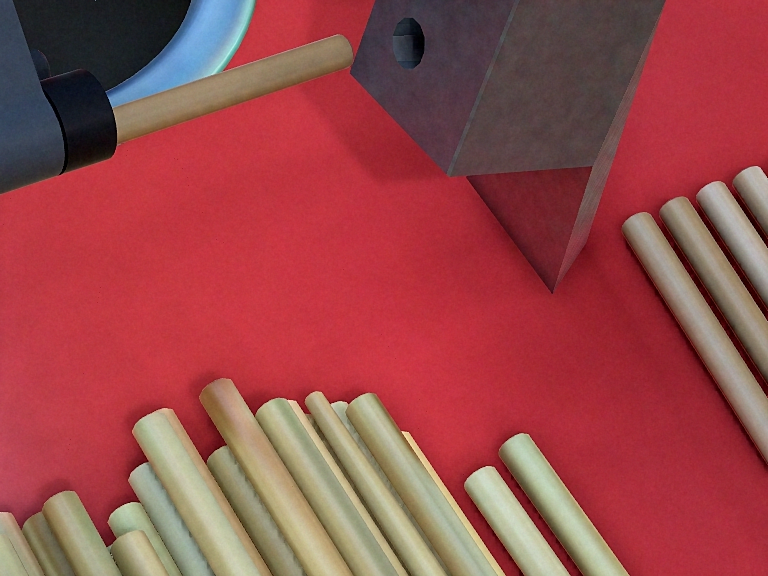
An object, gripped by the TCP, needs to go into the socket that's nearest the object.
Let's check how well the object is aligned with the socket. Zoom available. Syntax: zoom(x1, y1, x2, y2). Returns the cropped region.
zoom(190, 0, 450, 260)
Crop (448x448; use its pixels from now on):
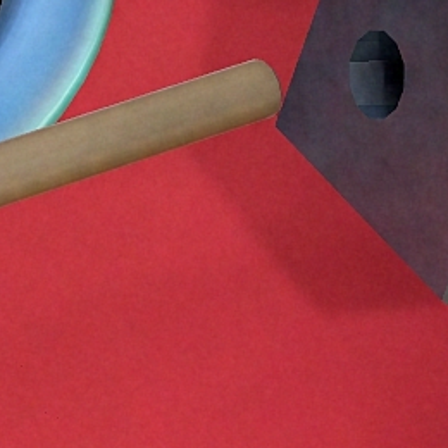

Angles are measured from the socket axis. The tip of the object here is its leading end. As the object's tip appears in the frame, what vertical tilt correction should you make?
Tip tilted down

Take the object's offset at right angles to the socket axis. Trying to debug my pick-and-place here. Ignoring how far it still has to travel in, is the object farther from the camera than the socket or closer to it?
Farther

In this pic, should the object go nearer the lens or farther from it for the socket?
Nearer

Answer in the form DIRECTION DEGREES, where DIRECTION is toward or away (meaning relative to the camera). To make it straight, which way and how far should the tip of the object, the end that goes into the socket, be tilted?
away 4.5
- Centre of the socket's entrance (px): (376, 74)
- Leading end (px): (267, 86)
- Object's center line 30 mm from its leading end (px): (41, 161)
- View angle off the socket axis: 51.7 deg
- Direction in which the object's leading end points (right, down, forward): [0.81, -0.32, 0.50]
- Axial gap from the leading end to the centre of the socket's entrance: 8.7 mm
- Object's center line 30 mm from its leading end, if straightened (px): (42, 93)
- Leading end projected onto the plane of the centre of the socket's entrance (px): (328, 85)
